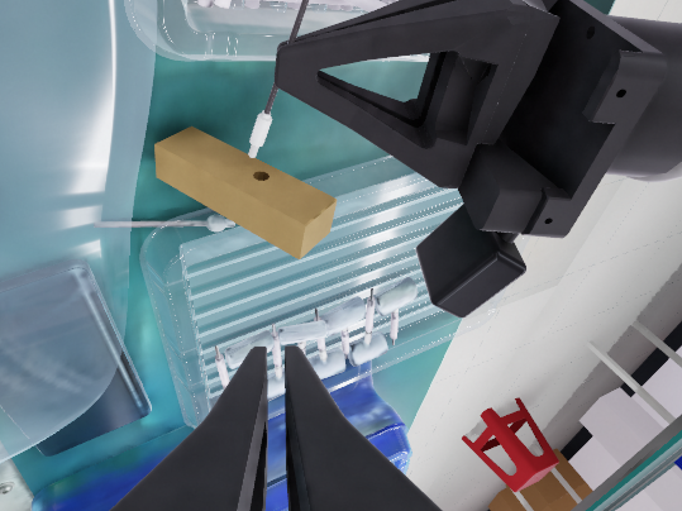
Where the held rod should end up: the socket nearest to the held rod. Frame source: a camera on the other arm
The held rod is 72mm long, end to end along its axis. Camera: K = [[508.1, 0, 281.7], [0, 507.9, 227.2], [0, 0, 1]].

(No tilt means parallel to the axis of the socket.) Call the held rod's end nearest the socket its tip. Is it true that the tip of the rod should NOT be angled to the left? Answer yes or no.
yes
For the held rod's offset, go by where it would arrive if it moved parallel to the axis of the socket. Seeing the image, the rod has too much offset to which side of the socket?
The left
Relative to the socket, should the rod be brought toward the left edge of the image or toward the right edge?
It should be brought toward the right edge.
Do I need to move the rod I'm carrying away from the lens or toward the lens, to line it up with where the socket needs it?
I need to move it toward the lens.
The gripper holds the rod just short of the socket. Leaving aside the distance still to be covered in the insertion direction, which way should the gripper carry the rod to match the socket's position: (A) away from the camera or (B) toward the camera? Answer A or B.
B
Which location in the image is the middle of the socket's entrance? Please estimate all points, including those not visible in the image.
(261, 176)
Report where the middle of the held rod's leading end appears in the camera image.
(251, 156)
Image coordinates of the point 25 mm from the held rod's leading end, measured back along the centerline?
(270, 103)
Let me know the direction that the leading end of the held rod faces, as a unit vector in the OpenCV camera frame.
[-0.32, 0.72, 0.61]
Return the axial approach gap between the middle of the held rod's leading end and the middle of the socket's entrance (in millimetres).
6.9 mm
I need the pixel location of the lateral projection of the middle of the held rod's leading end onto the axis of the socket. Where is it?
(262, 162)
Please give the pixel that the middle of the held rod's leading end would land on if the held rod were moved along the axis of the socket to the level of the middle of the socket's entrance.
(250, 170)
